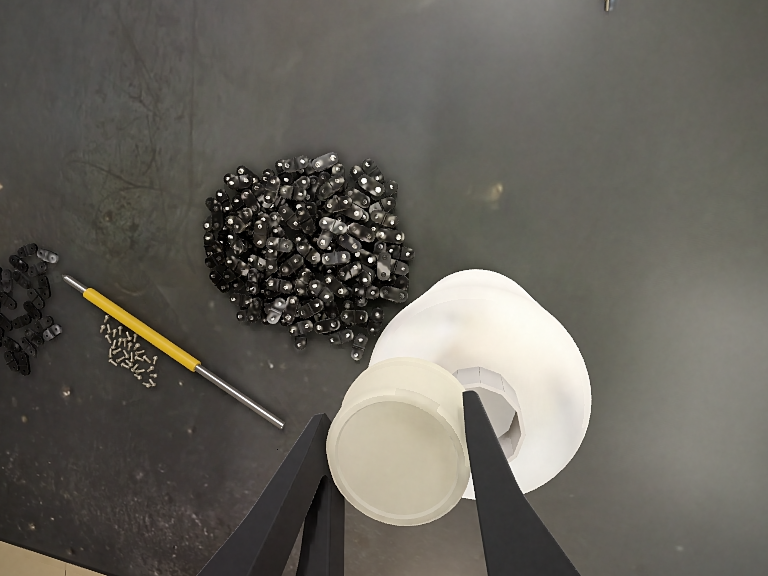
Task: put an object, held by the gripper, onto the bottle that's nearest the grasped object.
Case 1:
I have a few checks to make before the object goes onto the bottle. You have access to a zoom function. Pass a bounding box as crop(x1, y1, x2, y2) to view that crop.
crop(270, 236, 610, 576)
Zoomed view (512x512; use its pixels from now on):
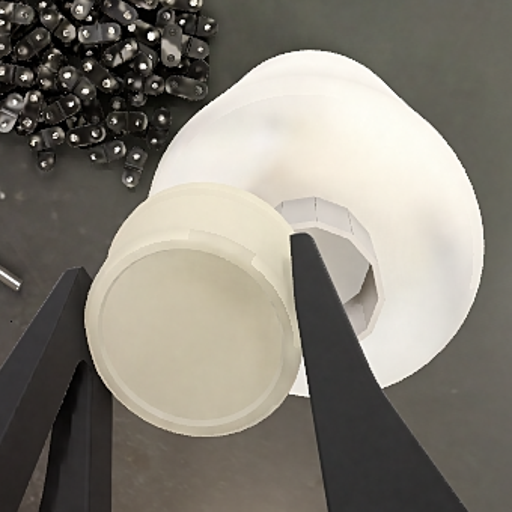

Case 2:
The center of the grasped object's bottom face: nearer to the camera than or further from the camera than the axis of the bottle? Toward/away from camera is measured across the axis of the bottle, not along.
nearer

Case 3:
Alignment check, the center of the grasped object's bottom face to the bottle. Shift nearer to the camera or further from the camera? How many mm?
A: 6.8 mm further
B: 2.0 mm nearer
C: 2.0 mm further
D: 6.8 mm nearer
A

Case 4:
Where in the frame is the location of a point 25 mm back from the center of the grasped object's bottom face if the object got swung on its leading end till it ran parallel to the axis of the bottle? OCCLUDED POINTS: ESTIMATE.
(187,333)

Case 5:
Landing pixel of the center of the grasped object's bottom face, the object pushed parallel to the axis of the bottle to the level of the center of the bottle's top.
(221,242)

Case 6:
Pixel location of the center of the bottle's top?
(311,289)

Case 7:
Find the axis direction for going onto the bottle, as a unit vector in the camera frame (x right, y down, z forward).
[0.20, -0.08, 0.98]

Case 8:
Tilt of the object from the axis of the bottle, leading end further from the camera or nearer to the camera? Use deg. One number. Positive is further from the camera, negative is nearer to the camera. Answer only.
-2

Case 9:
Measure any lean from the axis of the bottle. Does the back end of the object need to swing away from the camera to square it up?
No

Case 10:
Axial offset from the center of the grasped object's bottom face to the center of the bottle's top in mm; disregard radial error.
20.9 mm

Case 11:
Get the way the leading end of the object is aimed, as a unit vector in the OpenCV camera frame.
[0.19, -0.12, 0.98]

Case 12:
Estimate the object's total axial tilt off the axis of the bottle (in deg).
2°
